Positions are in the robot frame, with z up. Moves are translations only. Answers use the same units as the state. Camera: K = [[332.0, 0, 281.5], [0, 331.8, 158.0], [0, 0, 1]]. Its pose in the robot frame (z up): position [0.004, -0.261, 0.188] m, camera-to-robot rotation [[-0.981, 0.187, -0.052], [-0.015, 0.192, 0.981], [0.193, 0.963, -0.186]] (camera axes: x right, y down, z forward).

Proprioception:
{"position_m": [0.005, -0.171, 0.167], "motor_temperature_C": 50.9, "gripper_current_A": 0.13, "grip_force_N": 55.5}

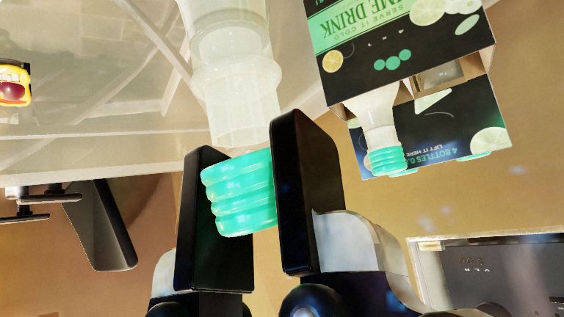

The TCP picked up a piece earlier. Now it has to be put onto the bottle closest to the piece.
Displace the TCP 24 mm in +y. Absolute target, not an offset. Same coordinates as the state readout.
[0.005, -0.147, 0.167]

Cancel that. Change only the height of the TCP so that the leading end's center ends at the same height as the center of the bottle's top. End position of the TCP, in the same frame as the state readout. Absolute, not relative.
[0.005, -0.171, 0.161]
